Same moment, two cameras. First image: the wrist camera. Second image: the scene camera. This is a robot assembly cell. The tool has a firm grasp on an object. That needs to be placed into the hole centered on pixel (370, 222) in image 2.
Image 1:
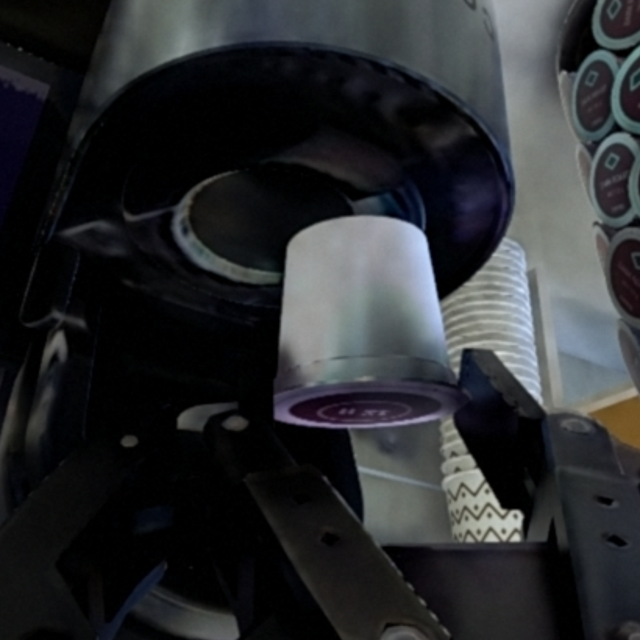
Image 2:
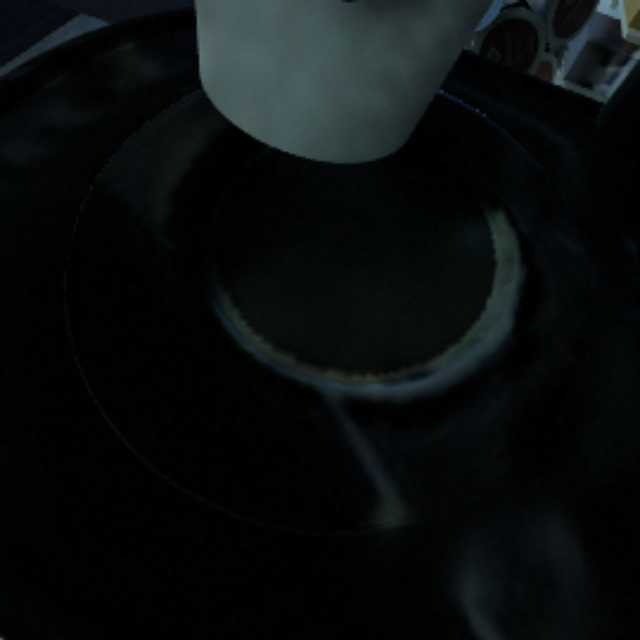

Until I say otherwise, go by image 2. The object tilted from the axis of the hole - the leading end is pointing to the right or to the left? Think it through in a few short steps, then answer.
Leading end at [315, 92]
10 mm back along its center line: [328, 42]
If it were straight, that would be at [319, 44]
The difference has a component of 8.7 px to the right
At about 6.44 px/mm, that's 8.7 / 6.44 = 1.4 mm
Its rear end leans asin(1.4 / 10) = 8° that way, so its leading end points to the left
Answer: Left

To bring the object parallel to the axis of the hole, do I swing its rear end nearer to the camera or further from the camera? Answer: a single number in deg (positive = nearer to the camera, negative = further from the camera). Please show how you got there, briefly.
Leading end at [315, 92]
10 mm back along its center line: [328, 42]
If it were straight, that would be at [319, 44]
The difference has a component of 4.6 px further from the camera
At about 3.71 px/mm, that's 4.6 / 3.71 = 1.2 mm
Its rear end leans asin(1.2 / 10) = 7° that way, so its leading end points nearer to the camera
Answer: 7

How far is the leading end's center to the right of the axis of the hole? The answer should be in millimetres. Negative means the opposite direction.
-12.7

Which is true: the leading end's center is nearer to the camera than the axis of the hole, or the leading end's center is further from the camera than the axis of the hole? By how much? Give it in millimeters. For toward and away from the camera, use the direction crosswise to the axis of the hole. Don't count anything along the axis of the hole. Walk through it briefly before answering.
Image 2: leading end at [315, 92], hole at [370, 222]
Image 1: leading end at [355, 246], hole at [270, 235]
Let g be the gap along the axis, d the offset away from image 2's camera, and s the offset to the right in image 2
s ≈ -12.7 mm
In image 2 it looks 19.6 mm out along the axis: 0.57 g + 0.81 d + 0.12 s = 19.6
In image 1 it looks 0.6 mm out along the axis: 0.81 g + 0.1 d + 0.58 s = 0.6
Solving: g = 7.2 mm, d = 21.0 mm
Answer: Further, 21.0 mm
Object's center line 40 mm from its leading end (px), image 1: [363, 392]
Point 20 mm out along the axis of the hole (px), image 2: [393, 140]
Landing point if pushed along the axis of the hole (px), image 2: [313, 122]
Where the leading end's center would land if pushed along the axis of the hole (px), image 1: [356, 225]

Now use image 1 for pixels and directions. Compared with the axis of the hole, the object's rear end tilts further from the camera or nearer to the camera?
Further
